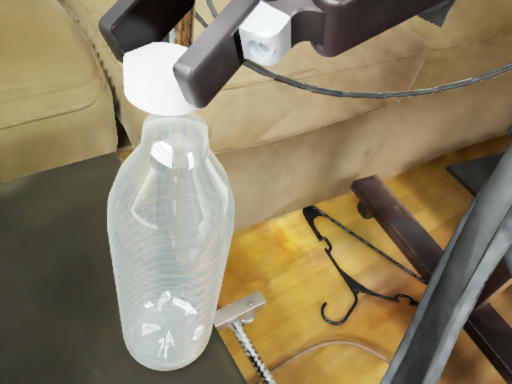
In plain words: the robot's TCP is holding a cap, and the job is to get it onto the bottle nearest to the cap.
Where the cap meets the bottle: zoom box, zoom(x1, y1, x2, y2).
zoom(100, 40, 250, 190)
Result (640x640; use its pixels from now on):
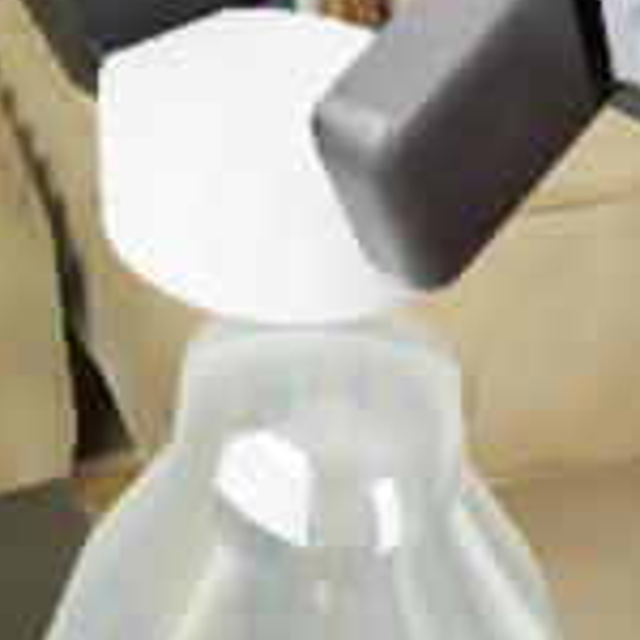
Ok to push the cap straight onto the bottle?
Not yet. Swing the cap's top 2 deg towards the camera, pivoting on its leading end. Shift the cap 4.2 mm right and 4.6 mm towards the camera. Then guide it straight on.
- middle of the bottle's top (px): (323,374)
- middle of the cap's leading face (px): (280,221)
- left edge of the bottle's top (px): (180,365)
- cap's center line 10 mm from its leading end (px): (285,119)
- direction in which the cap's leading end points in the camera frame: [-0.20, 0.69, 0.69]
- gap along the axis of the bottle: 13.0 mm
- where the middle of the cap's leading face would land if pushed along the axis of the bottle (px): (277,339)
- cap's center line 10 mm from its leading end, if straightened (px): (281,121)
